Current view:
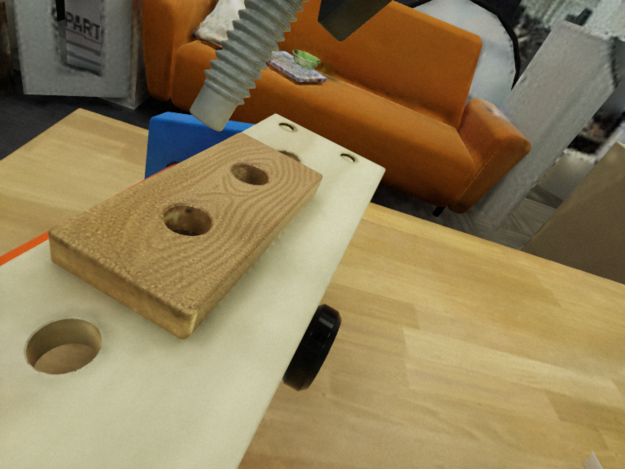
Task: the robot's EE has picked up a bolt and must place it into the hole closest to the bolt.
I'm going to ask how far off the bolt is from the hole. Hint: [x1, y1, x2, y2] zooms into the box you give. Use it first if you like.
[50, 0, 370, 320]
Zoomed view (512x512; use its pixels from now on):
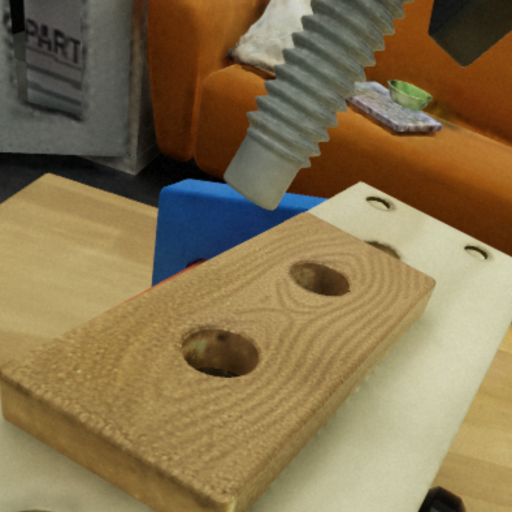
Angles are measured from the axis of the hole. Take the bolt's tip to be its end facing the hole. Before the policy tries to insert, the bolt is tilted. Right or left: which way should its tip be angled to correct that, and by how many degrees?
Right, 19 degrees
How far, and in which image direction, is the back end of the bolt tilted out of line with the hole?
19° to the right
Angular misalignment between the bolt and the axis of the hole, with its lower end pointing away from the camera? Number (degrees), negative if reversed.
-17
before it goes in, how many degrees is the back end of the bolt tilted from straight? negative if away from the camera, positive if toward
-17°
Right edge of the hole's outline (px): [259, 357]
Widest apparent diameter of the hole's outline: 79 px
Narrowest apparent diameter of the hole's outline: 48 px
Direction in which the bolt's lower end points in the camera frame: [-0.57, 0.79, 0.22]
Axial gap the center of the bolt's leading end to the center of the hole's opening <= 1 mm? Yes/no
No
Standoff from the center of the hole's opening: 30 mm
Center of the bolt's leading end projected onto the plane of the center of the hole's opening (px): [219, 348]
